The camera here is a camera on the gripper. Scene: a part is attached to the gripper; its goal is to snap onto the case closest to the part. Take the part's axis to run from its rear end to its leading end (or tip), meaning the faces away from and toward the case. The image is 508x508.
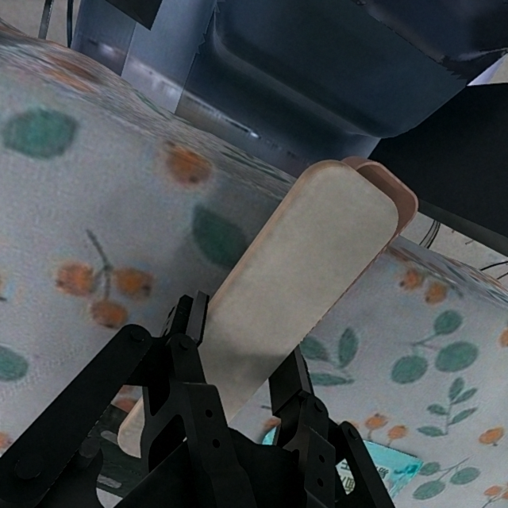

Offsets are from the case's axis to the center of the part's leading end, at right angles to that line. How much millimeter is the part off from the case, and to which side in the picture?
22.9 mm to the left

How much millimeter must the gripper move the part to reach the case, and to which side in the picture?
22.9 mm to the right

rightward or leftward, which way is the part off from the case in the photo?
leftward
